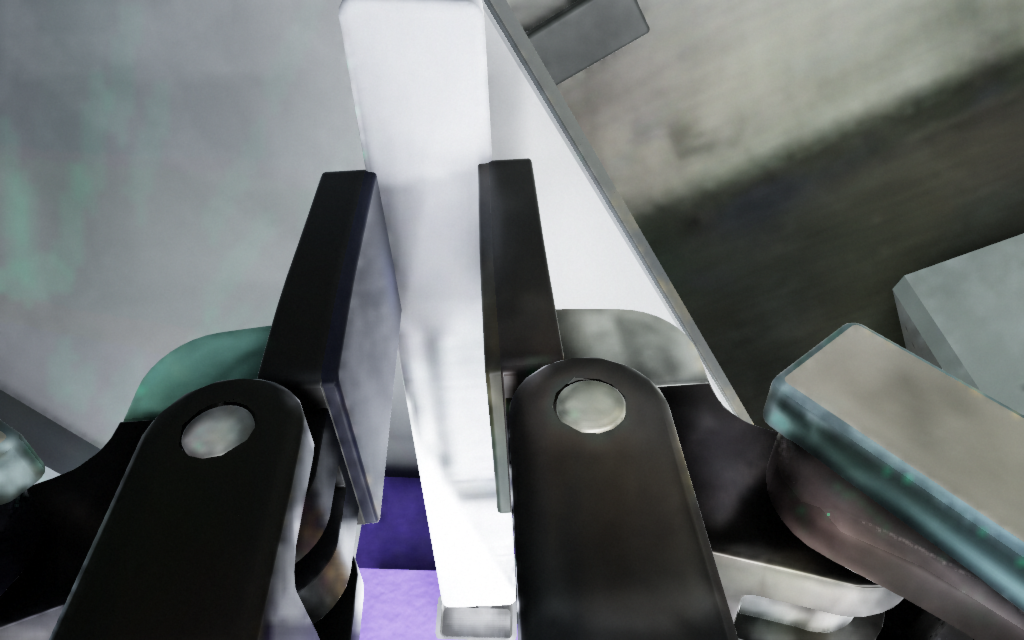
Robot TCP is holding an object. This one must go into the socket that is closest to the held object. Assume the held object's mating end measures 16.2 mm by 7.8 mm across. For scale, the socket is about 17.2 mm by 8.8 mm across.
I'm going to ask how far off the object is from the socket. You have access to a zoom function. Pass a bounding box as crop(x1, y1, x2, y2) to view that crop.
crop(300, 350, 590, 640)
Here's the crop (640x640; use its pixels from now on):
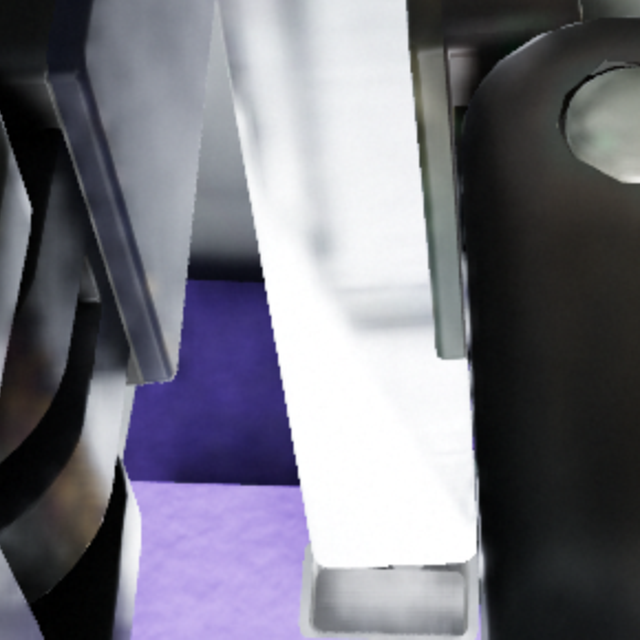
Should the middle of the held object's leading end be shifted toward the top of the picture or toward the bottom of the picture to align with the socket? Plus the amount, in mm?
2 mm down
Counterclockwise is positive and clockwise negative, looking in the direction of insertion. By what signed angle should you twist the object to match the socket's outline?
-5°
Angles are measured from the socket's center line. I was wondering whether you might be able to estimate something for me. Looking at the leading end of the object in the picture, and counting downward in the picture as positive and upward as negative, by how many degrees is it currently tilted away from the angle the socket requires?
+17°
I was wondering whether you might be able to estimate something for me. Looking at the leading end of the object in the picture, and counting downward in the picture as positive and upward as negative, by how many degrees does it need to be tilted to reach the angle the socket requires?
-17°
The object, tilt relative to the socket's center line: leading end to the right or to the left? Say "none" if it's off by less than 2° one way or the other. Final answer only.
right
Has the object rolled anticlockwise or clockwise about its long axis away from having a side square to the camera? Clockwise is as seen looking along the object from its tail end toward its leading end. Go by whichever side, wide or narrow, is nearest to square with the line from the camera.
clockwise
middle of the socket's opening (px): x=390, y=590
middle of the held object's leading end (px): x=398, y=534
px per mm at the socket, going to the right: 9.2
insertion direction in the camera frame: [-0.05, 0.56, 0.83]
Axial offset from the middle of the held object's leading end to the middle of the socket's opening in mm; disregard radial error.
Hard to tell from nearly end-on: about 4 to 23 mm. A look from the side would help.
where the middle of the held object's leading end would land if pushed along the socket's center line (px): x=396, y=569
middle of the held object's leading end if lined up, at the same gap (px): x=392, y=556
